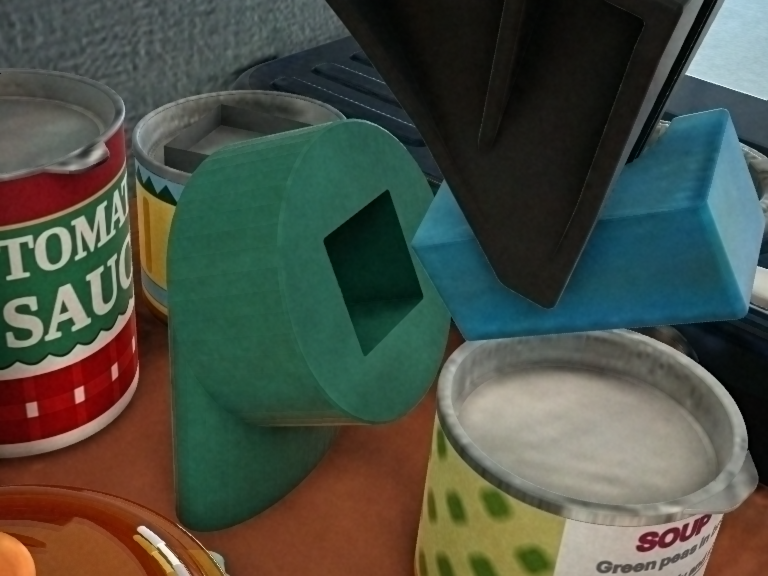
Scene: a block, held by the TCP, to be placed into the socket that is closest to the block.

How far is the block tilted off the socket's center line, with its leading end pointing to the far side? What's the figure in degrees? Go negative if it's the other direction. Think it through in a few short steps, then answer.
Leading end at x=457, y=250
50 mm back along its center line: x=674, y=220
If it were straight, that would be at x=676, y=224
The difference has a component of 1.2 px to the near side
At about 1.59 px/mm, that's 1.2 / 1.59 = 0.8 mm
Its back end leans asin(0.8 / 50) = 1° that way, so its leading end points to the far side
Answer: +1

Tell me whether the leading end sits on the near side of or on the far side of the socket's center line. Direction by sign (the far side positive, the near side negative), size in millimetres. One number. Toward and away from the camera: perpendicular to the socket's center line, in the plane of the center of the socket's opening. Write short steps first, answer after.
Leading end at x=457, y=250, socket at x=376, y=270
Gap along the axis ≈ 20.7 mm
Pushed straight in, it lands at x=381, y=259
Its miss has a component of 5.7 px to the far side
Scale that way ≈ 2.36 px/mm
Offset = 5.7 / 2.36 = 2.4 mm
Answer: +2.4

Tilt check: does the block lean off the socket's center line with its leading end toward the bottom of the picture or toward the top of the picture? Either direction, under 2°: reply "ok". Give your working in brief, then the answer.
Leading end at x=457, y=250
50 mm back along its center line: x=674, y=220
If it were straight, that would be at x=676, y=224
The difference has a component of 3.9 px toward the top of the picture
At about 5.05 px/mm, that's 3.9 / 5.05 = 0.8 mm
Its back end leans asin(0.8 / 50) = 1° that way, so its leading end points toward the bottom of the picture
Answer: ok

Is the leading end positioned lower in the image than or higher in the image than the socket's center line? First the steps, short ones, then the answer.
Leading end at x=457, y=250, socket at x=376, y=270
Gap along the axis ≈ 20.7 mm
Pushed straight in, it lands at x=381, y=259
Its miss has a component of 10.2 px toward the top of the picture
Scale that way ≈ 4.27 px/mm
Offset = 10.2 / 4.27 = 2.4 mm
Answer: Higher

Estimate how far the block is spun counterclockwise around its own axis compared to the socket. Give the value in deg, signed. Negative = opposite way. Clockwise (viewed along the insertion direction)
+17

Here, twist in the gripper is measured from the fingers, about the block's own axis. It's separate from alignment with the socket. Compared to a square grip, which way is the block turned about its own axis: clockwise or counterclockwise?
Counterclockwise

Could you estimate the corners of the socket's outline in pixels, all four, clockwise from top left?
x=322, y=239, x=388, y=188, x=424, y=297, x=364, y=357

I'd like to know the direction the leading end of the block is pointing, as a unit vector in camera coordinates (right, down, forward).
[-0.82, 0.10, 0.56]

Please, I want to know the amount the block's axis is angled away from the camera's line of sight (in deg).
60

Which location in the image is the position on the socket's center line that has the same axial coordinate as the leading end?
x=453, y=261
